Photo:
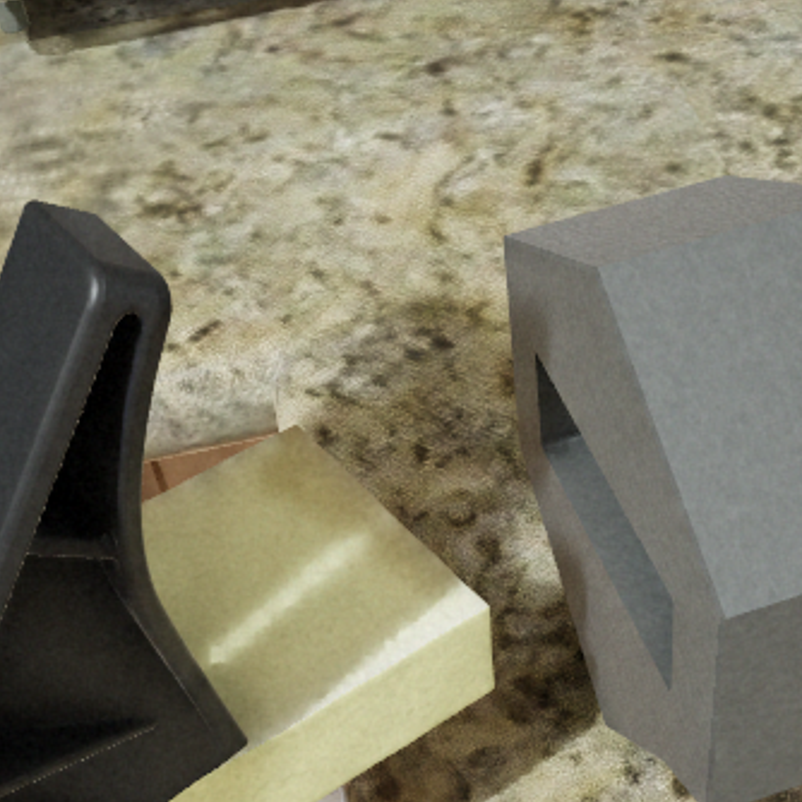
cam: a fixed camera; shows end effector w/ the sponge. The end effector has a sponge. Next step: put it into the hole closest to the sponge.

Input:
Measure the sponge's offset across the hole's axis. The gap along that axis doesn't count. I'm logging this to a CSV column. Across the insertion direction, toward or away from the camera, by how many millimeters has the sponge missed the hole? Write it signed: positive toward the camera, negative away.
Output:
-7
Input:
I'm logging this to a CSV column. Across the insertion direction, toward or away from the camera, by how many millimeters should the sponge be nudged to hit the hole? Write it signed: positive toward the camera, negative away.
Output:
7
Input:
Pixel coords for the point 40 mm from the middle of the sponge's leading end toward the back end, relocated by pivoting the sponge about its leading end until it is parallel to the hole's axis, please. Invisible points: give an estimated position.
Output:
(200, 608)
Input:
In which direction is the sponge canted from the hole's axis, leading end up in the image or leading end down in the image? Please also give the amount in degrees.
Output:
up, 12°
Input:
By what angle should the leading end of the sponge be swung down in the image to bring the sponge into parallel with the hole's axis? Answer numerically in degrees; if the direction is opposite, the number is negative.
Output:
+12
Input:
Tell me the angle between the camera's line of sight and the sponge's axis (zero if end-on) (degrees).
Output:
70°
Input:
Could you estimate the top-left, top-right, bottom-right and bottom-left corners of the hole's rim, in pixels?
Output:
(535, 350), (674, 602), (670, 694), (541, 446)
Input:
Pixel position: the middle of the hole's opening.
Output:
(600, 515)
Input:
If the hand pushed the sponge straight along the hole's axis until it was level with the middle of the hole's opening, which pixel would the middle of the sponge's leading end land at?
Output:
(584, 491)
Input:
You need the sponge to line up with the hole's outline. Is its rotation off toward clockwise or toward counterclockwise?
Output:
It's off toward counterclockwise.
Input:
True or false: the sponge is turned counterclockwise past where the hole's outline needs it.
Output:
True
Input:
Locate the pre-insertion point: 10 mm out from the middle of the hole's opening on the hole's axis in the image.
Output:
(553, 529)
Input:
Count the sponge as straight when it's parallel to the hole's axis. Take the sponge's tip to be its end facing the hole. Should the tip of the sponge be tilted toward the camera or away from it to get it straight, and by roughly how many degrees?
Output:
Toward the camera, 15°
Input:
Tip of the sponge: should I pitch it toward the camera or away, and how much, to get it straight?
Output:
Toward, 15°
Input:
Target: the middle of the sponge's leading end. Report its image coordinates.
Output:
(393, 549)
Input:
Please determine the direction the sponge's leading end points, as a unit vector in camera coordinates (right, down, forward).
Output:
[0.80, -0.45, 0.40]
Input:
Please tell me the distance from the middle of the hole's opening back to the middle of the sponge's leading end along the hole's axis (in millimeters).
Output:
41 mm
